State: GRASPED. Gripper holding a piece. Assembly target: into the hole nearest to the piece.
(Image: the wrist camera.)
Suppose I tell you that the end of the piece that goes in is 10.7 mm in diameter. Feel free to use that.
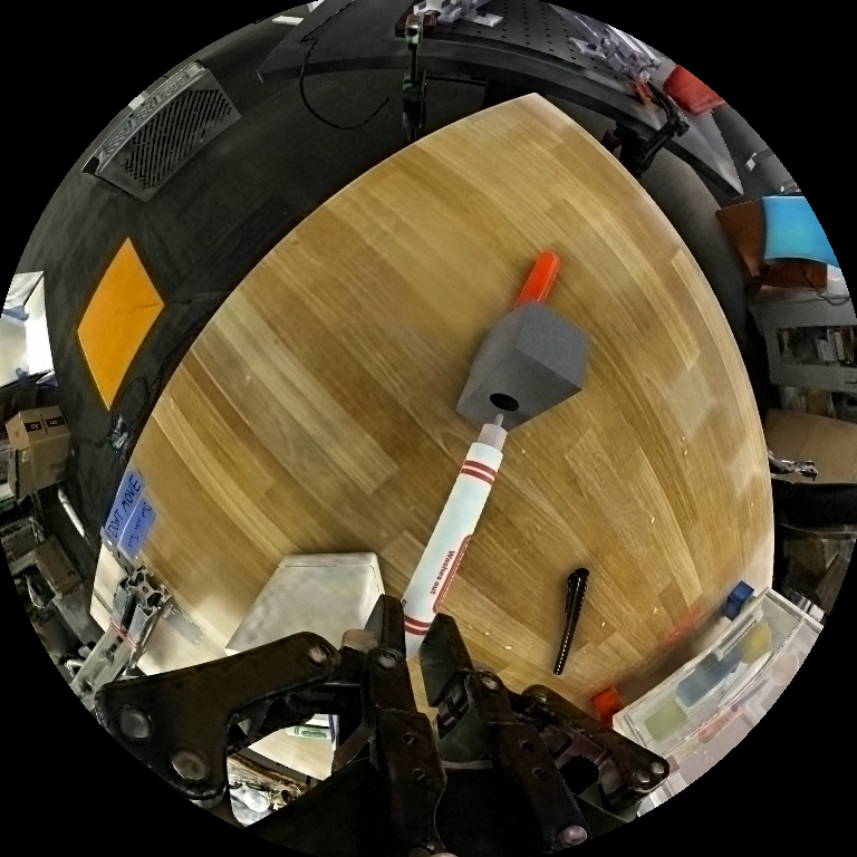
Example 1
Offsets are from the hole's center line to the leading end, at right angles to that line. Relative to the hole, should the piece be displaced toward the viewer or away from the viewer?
Toward the viewer
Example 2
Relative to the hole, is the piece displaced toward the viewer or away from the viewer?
Away from the viewer
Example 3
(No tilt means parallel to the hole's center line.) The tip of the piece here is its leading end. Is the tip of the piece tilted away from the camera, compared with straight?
No
